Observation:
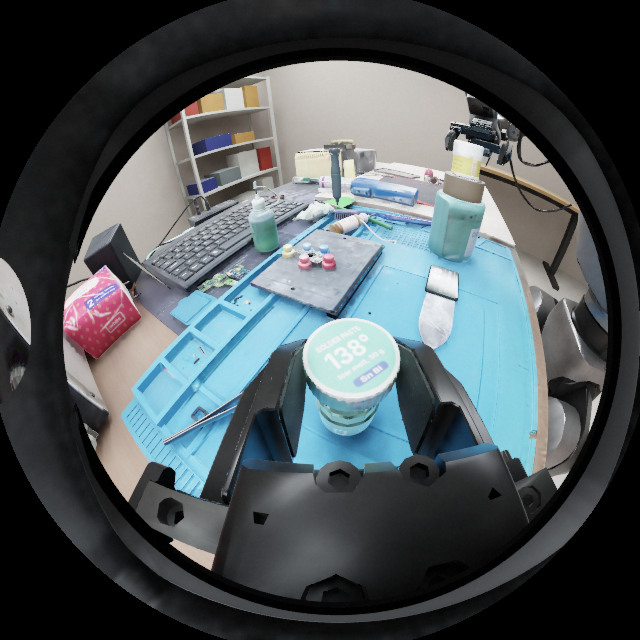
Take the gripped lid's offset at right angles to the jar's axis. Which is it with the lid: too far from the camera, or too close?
Too close to the camera, 2.5 mm.
